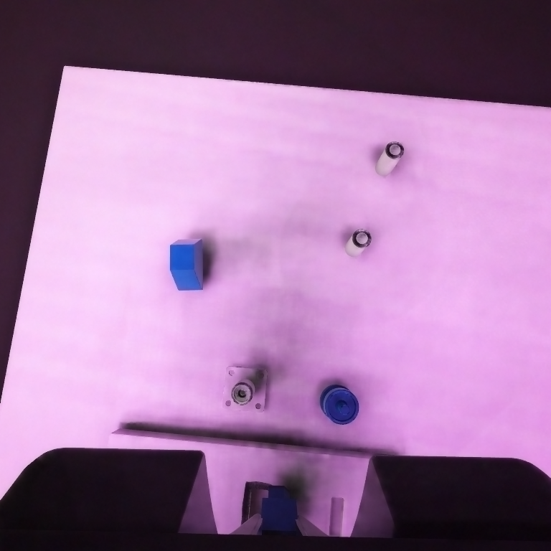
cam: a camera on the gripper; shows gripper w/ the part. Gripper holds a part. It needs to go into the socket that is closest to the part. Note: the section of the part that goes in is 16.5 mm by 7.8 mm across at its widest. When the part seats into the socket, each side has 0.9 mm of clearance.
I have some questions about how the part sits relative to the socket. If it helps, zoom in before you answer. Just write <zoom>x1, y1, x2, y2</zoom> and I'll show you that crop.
<zoom>230, 431, 350, 551</zoom>
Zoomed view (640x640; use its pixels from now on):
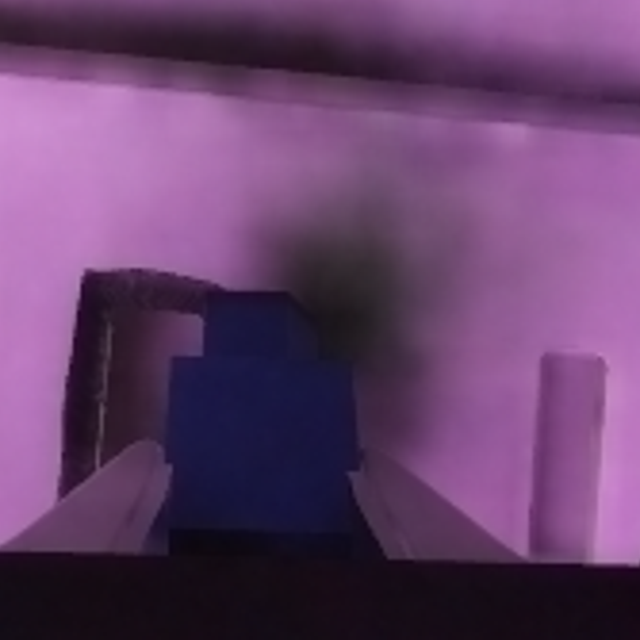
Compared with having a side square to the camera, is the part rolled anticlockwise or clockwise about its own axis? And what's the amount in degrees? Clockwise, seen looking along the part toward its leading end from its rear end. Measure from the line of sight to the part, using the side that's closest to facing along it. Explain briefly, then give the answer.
Across its leading end, its midline runs from (202, 400) to (314, 403)
Square to the camera, that would run from (202, 401) to (314, 402)
So it's rolled about 1° clockwise
So: 1° clockwise
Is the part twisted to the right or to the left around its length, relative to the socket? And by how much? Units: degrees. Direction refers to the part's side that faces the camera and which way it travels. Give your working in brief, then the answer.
Across its leading end, its midline runs from (202, 400) to (314, 403)
Matched to the socket, that would run from (202, 396) to (314, 406)
So it's rolled about 4° to the left
So: 4° left
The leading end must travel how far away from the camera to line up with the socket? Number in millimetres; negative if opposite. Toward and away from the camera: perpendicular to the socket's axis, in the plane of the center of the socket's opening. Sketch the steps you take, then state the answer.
Leading end at (258, 401), socket at (165, 447)
Gap along the axis ≈ 3.9 mm
Pushed straight in, it lands at (257, 380)
Its miss has a component of 69.7 px nearer to the camera
Scale that way ≈ 15.0 px/mm
Offset = 69.7 / 15.0 = 4.6 mm
So: 4.6
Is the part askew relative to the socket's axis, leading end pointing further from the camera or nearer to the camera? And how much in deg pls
15° nearer
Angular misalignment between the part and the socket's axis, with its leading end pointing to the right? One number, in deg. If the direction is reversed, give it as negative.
0
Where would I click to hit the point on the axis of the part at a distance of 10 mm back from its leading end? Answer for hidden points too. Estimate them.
(257, 501)
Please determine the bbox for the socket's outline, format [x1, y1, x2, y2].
[86, 306, 238, 584]
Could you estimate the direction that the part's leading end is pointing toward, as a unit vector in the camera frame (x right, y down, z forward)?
[0.01, -0.10, 0.99]
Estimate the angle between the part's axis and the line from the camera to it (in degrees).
35
